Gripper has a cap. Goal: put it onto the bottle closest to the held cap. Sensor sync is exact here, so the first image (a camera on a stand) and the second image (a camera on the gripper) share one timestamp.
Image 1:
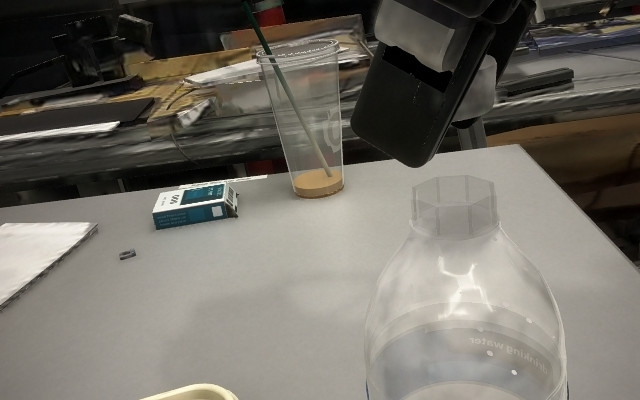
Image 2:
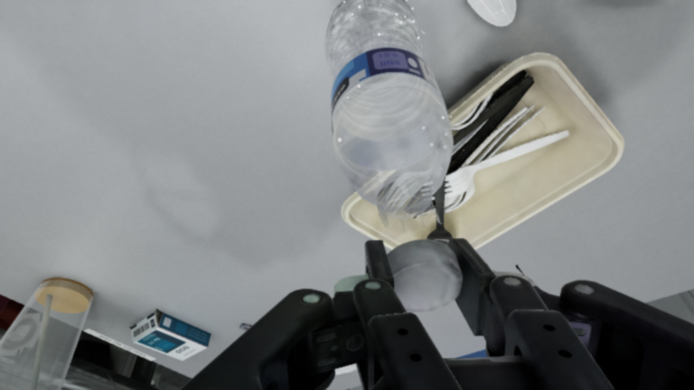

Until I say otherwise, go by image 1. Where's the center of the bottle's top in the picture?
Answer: [452, 190]
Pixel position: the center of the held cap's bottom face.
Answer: [435, 106]
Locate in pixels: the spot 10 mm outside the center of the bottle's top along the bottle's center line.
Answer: [450, 157]
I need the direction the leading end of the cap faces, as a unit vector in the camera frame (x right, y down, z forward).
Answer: [0.07, 0.90, 0.43]
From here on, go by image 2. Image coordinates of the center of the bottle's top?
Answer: [407, 214]
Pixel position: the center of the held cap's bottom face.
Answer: [418, 265]
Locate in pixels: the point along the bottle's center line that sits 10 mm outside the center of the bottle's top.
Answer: [410, 232]
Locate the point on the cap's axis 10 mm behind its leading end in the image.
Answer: [423, 285]
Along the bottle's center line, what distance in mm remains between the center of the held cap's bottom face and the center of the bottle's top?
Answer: 24.4 mm
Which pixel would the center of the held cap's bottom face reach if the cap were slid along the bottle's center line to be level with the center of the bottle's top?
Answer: [409, 219]
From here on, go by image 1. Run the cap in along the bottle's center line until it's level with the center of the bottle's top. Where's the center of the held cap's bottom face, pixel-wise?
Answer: [440, 191]
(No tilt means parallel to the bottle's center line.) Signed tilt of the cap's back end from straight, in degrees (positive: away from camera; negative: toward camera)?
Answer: -2°
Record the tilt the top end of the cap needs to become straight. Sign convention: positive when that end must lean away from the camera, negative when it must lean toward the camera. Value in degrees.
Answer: 2°
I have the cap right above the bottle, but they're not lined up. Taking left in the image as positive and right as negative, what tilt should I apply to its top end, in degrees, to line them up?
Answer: 5°
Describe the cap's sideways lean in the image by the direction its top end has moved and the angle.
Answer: Right, 5°
